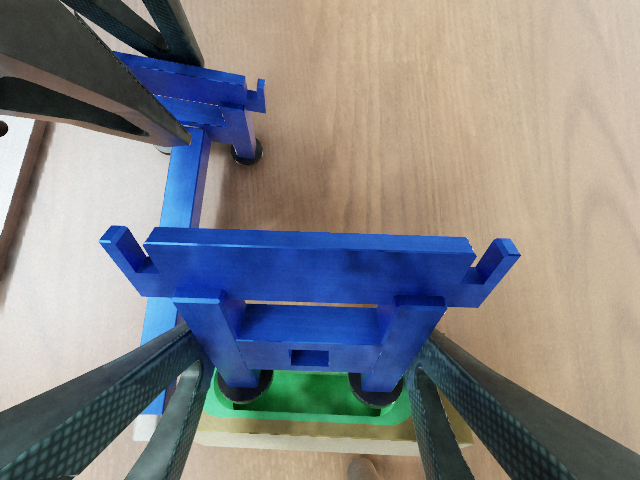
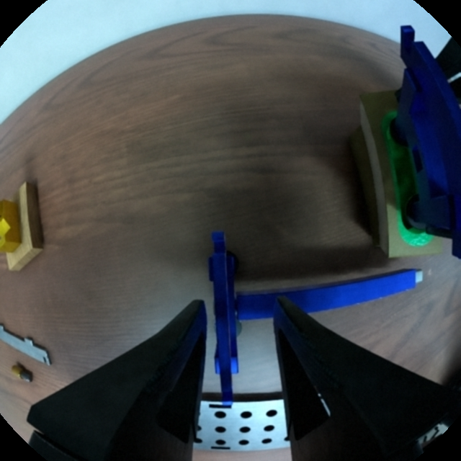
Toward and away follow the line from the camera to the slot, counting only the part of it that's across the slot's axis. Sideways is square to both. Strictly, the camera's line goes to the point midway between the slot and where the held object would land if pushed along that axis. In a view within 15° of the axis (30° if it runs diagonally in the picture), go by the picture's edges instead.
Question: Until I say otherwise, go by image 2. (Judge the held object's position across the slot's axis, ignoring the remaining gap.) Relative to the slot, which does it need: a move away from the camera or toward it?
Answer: toward
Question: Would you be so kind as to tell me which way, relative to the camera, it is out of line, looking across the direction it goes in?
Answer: Away from the camera
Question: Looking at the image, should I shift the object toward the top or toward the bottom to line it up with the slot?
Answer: Shift it toward the bottom of the image.
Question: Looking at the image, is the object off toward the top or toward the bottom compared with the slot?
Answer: It's off toward the top of the image.
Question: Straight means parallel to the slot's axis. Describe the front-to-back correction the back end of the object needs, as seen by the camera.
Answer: Leaning away from the camera
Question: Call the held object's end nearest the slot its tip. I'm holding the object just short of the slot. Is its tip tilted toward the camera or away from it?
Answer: Away from the camera.
